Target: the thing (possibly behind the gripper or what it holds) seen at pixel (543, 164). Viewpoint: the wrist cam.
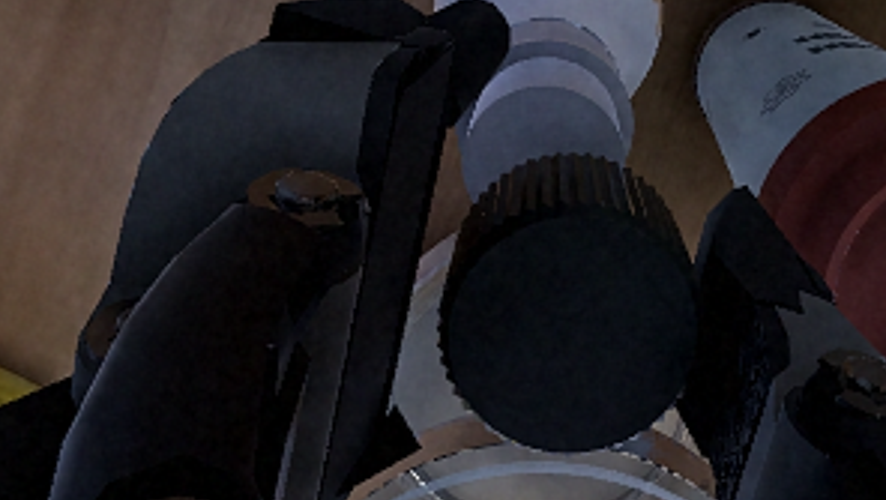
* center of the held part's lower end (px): (569, 262)
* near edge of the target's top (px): (543, 85)
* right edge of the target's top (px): (625, 163)
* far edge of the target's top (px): (544, 241)
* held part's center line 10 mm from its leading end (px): (571, 297)
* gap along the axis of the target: 20.9 mm
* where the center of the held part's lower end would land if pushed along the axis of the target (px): (566, 199)
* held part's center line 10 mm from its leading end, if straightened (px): (570, 302)
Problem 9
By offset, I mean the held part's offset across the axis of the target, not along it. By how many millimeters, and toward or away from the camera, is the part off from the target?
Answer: 5.9 mm away from the camera.
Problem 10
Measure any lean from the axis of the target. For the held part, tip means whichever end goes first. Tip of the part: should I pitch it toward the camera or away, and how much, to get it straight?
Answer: Toward, 3.5°
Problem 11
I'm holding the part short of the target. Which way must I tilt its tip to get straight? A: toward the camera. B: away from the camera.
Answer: A
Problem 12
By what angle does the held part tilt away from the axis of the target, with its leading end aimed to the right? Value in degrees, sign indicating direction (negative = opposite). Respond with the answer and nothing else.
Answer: -0.6
